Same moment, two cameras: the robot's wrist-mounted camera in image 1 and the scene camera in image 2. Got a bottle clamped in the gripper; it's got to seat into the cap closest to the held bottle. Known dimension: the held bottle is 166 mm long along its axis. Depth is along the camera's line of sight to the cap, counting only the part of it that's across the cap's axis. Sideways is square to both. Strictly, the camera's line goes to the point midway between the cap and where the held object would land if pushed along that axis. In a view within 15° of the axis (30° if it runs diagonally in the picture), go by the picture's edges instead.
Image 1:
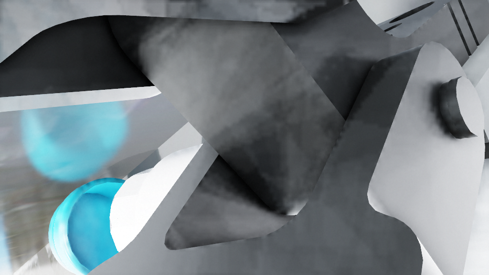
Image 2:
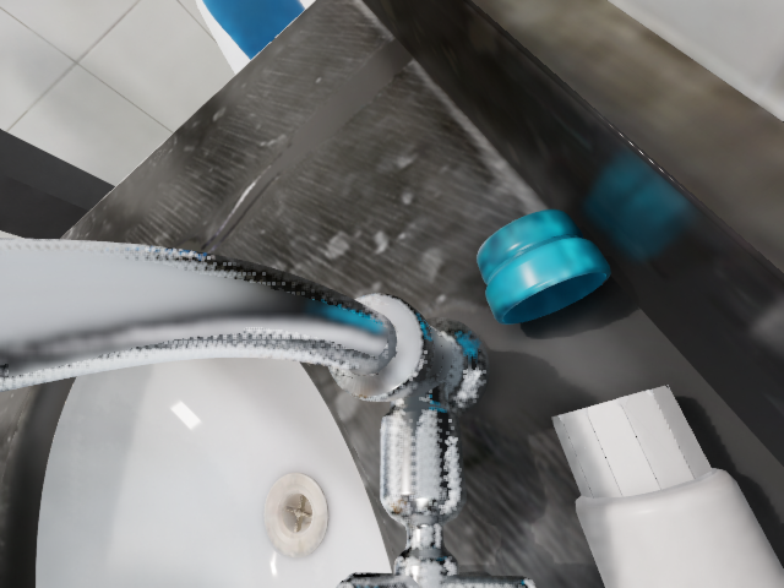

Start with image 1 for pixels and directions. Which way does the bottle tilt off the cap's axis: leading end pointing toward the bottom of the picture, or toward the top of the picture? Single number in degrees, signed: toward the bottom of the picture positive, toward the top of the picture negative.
-3.3

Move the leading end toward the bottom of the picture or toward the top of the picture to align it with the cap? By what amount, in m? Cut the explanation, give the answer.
0.0002 m down

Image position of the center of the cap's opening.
(113, 228)

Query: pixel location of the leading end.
(157, 219)

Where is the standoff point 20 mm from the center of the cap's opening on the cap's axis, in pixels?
(136, 223)

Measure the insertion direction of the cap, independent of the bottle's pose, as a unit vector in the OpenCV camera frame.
[-0.59, 0.21, 0.78]

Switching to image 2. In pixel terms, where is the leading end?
(606, 401)

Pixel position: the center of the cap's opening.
(552, 299)

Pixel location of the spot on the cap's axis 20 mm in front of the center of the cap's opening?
(582, 355)

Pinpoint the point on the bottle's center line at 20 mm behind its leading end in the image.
(639, 472)

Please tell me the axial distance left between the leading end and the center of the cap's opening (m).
0.0347

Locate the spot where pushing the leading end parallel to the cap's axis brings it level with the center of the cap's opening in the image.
(553, 299)

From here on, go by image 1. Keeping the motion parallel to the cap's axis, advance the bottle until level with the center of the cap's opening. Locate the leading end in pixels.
(114, 227)
